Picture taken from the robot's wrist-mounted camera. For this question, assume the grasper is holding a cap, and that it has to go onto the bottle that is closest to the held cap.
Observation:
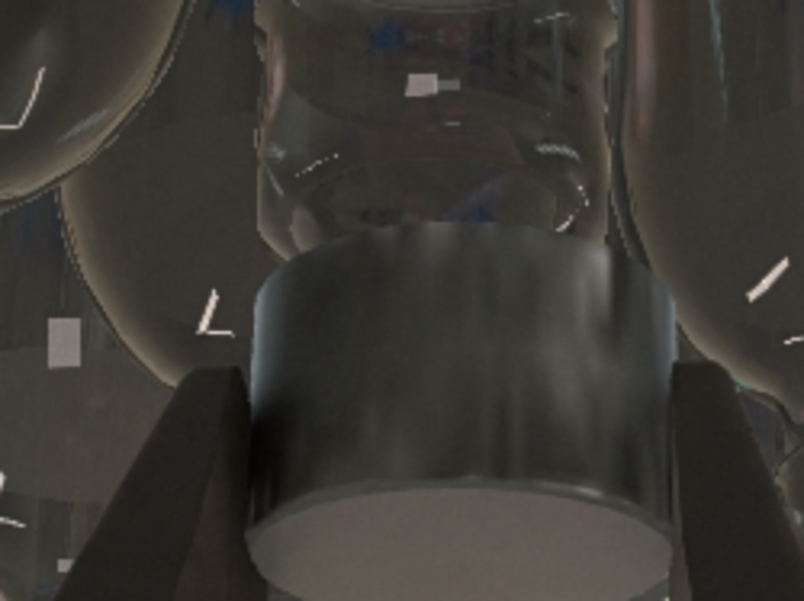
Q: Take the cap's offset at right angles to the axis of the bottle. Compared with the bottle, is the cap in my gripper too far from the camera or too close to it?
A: It's too close to the camera.
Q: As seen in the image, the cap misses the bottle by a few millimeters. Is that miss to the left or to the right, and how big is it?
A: To the right, 2 mm
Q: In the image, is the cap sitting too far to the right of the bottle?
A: Yes
